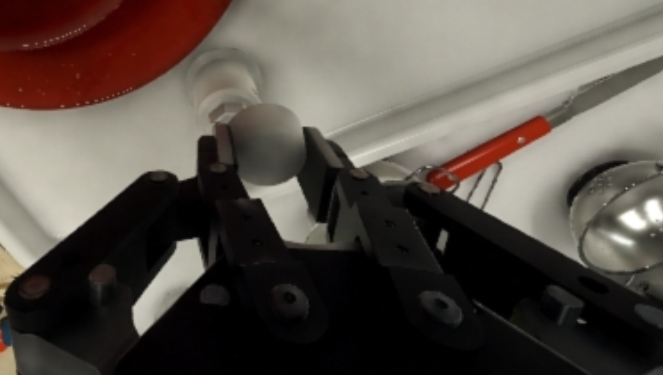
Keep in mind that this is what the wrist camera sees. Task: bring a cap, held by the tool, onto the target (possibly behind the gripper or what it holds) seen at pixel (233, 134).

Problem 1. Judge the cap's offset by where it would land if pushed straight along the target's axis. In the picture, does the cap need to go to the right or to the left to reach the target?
It needs to go to the left.
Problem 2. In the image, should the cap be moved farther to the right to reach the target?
No
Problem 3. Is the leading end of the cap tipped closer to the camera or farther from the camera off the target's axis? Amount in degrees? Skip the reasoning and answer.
6 degrees closer
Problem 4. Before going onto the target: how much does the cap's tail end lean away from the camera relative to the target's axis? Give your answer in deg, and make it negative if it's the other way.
6
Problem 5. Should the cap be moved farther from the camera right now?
Yes
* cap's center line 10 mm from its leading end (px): (266, 151)
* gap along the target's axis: 34 mm
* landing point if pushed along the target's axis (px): (251, 100)
